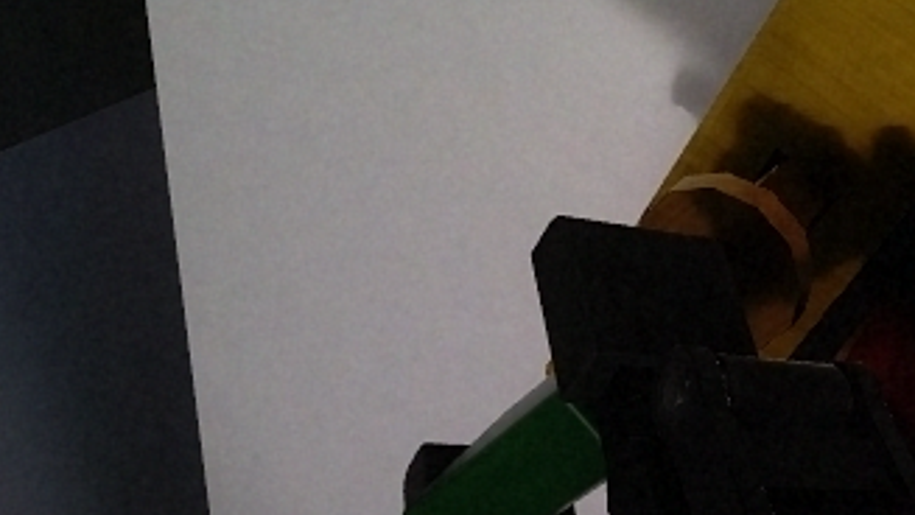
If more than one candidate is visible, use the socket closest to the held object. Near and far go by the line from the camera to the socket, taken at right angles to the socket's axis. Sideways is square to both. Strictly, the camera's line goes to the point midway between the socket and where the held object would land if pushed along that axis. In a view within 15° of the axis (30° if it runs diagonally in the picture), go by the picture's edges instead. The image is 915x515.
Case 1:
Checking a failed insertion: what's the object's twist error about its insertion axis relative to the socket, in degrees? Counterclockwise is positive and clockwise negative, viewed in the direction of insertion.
-12.5°
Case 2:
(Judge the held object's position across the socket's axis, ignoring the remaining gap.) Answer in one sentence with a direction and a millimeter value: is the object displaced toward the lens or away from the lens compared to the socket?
It is displaced 3.2 mm toward the lens.
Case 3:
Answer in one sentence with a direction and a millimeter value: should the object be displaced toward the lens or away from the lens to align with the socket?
It should be displaced 3.2 mm away from the lens.
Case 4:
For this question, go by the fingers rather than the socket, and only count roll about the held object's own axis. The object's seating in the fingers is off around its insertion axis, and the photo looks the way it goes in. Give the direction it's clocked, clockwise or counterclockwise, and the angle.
clockwise, 12.3°
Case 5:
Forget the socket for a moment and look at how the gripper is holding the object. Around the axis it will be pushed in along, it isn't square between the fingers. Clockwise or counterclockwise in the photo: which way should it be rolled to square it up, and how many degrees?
counterclockwise, 12.3 degrees
